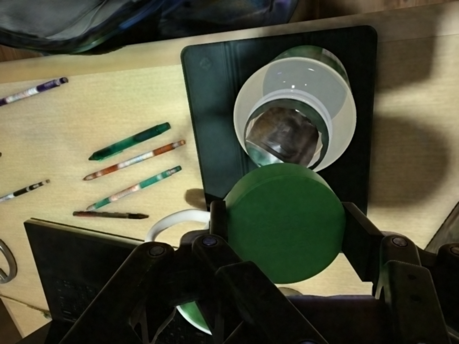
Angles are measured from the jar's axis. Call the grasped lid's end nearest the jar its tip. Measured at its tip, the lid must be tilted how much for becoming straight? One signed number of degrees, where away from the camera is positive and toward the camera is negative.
-10.3°

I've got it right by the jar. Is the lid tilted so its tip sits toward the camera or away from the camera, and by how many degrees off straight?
Tip away from the camera, 10.3°

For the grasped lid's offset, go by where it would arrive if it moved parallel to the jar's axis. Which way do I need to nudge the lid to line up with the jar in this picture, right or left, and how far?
Left, 9.0 mm

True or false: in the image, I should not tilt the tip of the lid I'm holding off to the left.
True

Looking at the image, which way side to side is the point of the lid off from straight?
Left

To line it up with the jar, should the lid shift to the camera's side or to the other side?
the camera's side

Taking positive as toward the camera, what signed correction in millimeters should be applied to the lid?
+30.7 mm
